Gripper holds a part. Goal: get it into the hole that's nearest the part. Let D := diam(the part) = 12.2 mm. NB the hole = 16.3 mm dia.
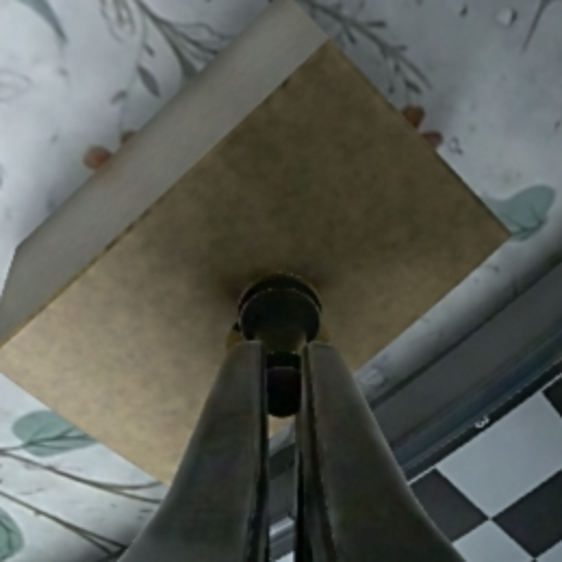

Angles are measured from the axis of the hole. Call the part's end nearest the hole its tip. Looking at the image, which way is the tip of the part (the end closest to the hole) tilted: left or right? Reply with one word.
right
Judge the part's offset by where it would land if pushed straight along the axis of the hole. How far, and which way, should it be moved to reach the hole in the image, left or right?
1.8 mm left
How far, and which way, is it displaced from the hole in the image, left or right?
1.8 mm right
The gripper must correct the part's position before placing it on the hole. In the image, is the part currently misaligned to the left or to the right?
To the right
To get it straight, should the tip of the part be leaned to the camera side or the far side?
Lean it 2.6° to the camera side.
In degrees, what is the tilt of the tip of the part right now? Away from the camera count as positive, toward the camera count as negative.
+2.6°
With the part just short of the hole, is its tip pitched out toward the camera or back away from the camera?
Back away from the camera
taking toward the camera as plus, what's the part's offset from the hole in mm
+7.7 mm
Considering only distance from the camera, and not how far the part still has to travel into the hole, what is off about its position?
It is too close to the camera
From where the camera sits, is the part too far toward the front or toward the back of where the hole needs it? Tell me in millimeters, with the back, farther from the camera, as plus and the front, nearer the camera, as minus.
-7.7 mm
